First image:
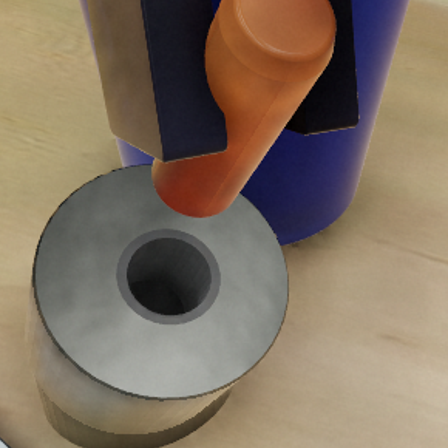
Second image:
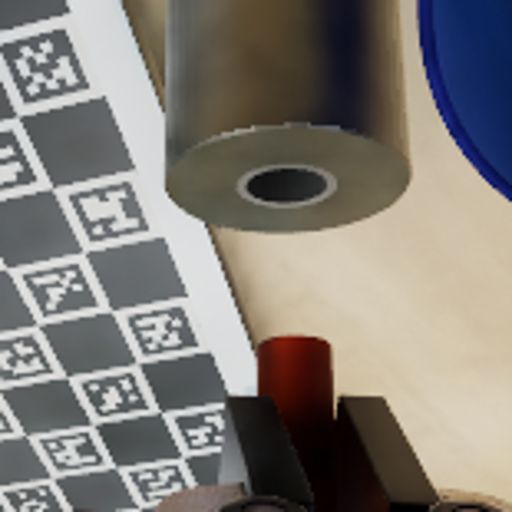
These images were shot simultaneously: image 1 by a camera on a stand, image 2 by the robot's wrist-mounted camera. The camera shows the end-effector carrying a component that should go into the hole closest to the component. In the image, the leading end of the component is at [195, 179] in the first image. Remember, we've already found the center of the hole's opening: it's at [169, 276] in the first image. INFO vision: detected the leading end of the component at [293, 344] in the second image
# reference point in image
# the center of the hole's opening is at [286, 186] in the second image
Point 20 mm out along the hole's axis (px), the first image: [193, 235]
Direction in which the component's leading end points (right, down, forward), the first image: [-0.44, 0.31, 0.84]
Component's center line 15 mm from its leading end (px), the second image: [296, 436]
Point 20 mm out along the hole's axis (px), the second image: [289, 294]
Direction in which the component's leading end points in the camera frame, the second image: [0.01, -0.94, 0.33]
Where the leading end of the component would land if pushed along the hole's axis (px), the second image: [289, 174]
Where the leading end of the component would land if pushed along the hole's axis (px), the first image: [158, 250]
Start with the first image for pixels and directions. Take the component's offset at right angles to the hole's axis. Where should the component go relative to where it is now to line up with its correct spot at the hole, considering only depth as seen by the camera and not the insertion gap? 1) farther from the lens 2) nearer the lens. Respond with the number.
2
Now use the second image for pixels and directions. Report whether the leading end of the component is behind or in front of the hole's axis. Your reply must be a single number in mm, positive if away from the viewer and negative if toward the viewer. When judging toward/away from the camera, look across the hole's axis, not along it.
-4.8
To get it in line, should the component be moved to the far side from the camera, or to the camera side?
To the far side from the camera, 4.8 mm.
